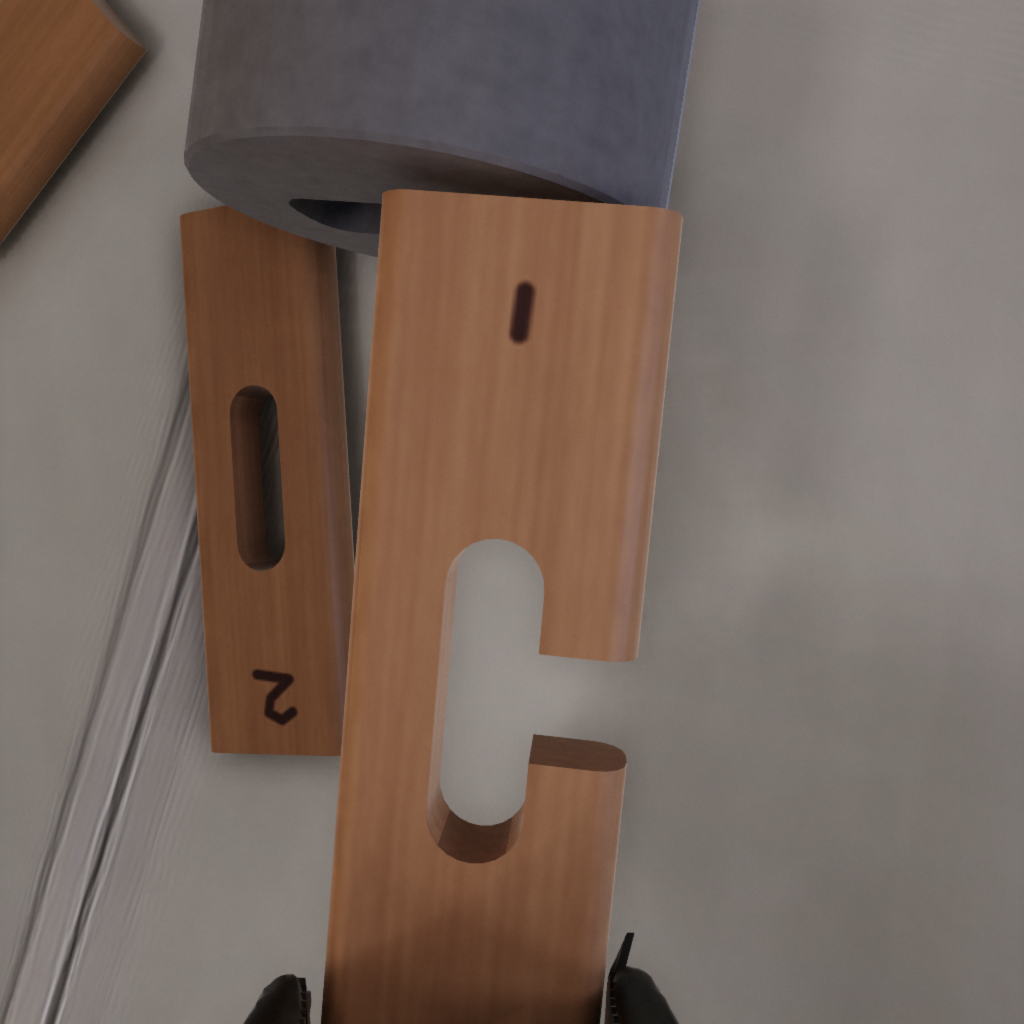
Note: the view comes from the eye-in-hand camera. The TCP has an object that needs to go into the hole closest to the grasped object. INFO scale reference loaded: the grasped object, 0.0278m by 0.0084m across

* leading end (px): (531, 209)
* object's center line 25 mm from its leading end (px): (507, 477)
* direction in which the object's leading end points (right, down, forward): [0.09, -0.99, -0.09]
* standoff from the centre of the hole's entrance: 2 mm
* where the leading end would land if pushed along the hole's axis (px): (535, 186)
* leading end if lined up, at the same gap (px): (425, 241)
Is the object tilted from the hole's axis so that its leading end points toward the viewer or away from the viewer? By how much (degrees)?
toward, 1°
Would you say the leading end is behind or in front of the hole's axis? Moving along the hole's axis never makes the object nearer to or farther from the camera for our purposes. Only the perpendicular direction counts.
in front
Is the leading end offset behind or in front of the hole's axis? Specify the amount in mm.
in front, 21 mm
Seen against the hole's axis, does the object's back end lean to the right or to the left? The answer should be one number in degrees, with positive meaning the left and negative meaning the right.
-4
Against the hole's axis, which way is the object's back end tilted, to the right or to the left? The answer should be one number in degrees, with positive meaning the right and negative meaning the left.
4
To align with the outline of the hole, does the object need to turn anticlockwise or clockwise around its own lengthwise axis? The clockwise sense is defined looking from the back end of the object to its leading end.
anticlockwise
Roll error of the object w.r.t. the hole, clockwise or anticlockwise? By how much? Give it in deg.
clockwise, 14°
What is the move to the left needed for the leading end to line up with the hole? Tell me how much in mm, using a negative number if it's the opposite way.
10
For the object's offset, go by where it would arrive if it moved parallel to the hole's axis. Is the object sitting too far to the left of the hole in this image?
No
